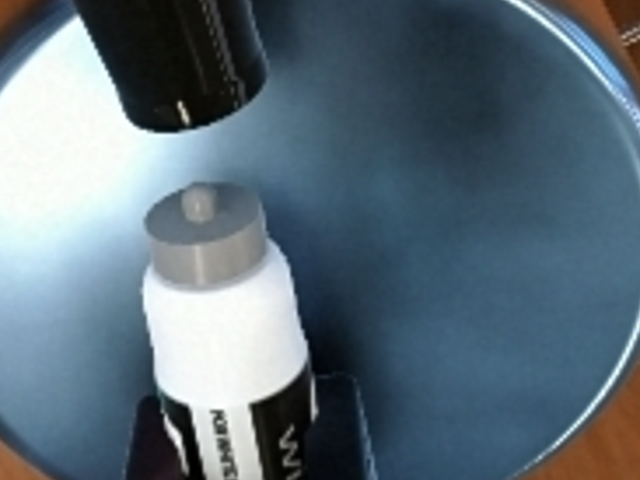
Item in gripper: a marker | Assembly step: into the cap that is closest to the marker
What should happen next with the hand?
Tilt the marker's tail end 8° right and 4° away from the camera, pivoting on its leading end. Shift the marker 3.3 mm right and 2.0 mm toward the camera. Then slide it straight in.
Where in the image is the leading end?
(196, 182)
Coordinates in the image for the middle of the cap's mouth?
(196, 90)
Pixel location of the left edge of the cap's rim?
(131, 114)
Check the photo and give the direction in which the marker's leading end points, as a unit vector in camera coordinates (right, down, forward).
[-0.17, -0.90, -0.40]
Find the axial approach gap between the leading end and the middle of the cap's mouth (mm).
11.7
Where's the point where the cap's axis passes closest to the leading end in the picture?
(228, 181)
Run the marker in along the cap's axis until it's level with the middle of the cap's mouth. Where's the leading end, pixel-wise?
(163, 92)
